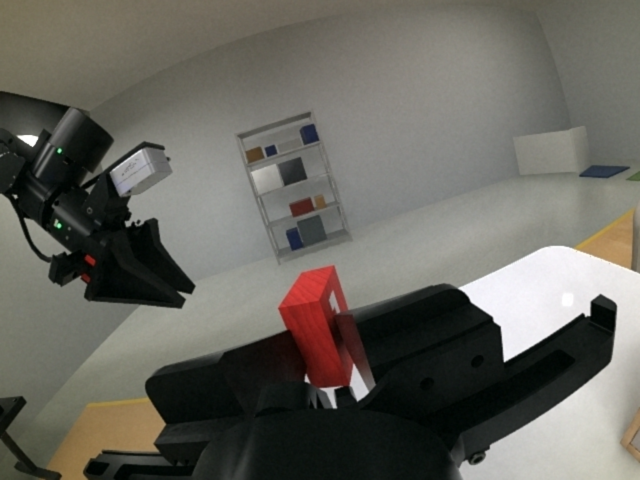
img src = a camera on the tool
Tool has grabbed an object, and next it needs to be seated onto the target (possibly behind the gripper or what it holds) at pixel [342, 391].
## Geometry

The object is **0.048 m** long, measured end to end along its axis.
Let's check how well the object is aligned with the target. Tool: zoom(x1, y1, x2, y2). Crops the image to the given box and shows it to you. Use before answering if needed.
zoom(260, 270, 400, 410)
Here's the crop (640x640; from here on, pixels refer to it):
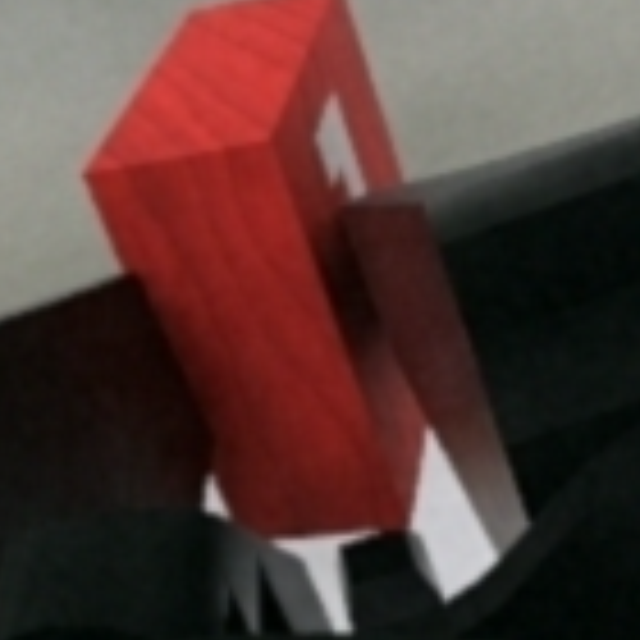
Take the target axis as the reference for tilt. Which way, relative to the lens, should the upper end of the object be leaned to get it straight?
Toward the lens
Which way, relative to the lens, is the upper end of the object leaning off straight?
Away from the lens
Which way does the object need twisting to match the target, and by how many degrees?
Counterclockwise, 13°
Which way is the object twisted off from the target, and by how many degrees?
Clockwise, 13°
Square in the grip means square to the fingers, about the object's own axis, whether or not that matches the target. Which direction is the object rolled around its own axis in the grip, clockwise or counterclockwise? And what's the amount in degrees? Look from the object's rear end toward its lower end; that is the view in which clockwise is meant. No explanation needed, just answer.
clockwise, 14°
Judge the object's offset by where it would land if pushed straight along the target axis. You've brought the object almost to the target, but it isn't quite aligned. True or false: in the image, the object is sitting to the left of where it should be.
False
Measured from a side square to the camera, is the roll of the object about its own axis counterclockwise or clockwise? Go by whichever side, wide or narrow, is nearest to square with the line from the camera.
clockwise
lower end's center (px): (353, 422)
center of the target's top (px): (377, 553)
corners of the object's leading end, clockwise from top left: (307, 336), (447, 314), (411, 529), (241, 546)
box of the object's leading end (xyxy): [241, 314, 447, 546]
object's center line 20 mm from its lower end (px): (303, 286)
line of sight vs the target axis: 47°
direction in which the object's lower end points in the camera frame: [0.30, 0.93, 0.21]
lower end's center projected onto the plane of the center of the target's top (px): (399, 545)
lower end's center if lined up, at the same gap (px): (330, 431)
